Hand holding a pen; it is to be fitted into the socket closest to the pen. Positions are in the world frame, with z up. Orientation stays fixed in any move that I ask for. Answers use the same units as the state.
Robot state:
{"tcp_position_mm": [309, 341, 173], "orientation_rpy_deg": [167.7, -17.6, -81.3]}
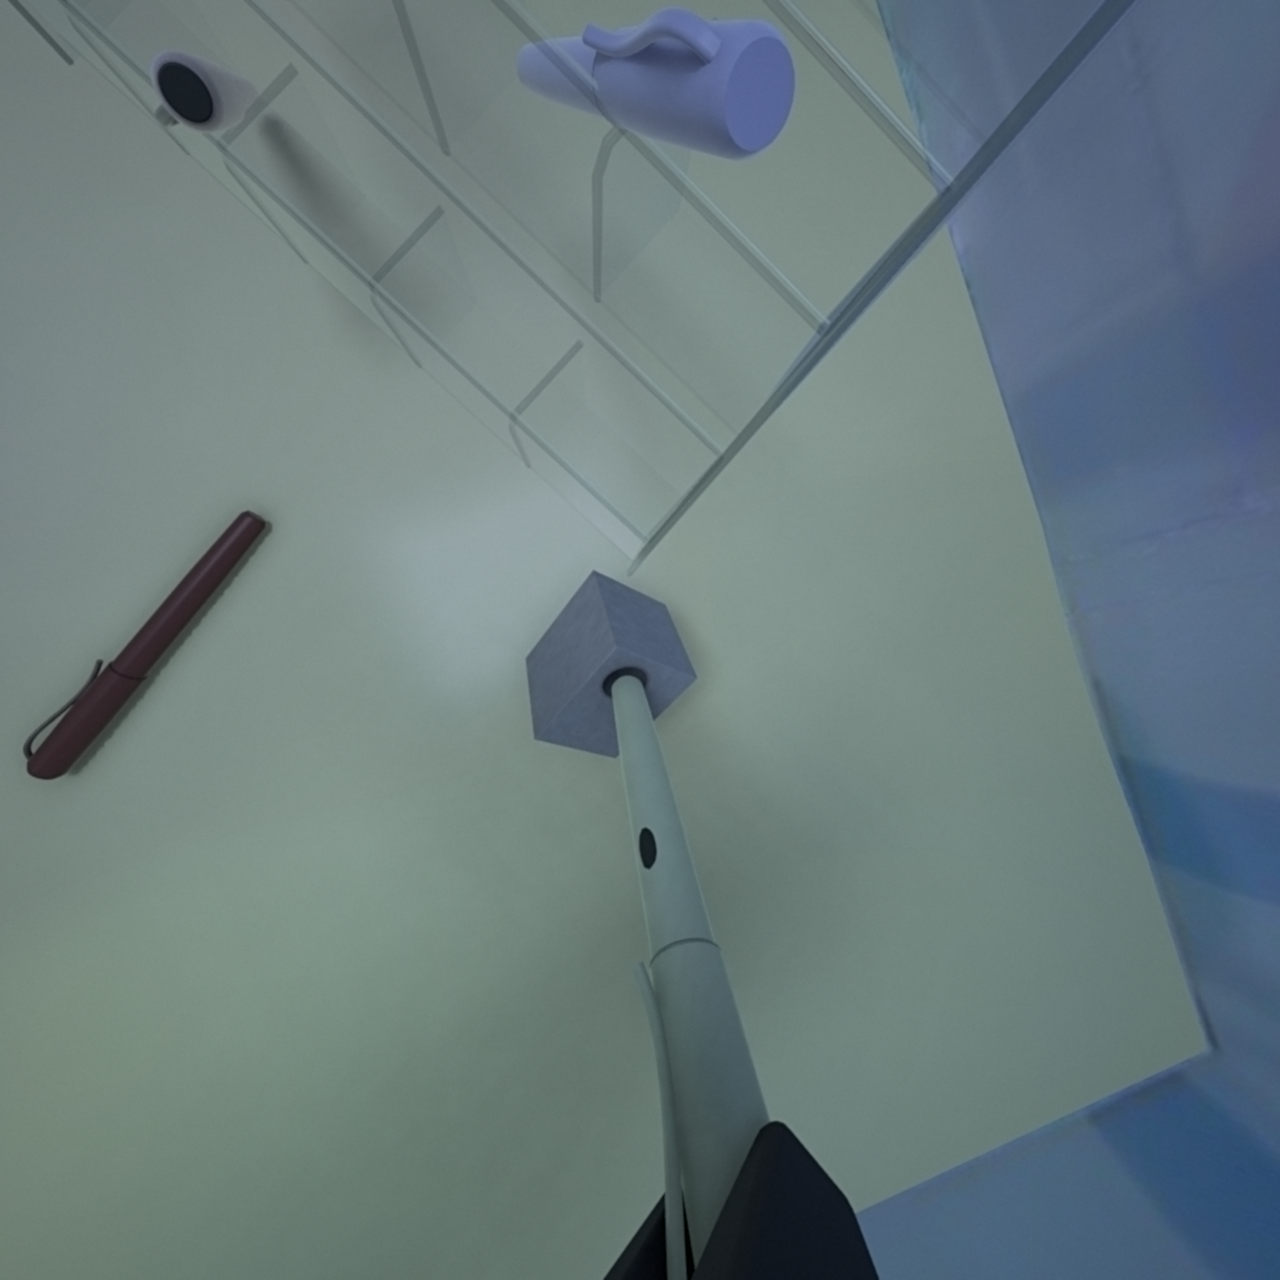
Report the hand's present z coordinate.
173 mm
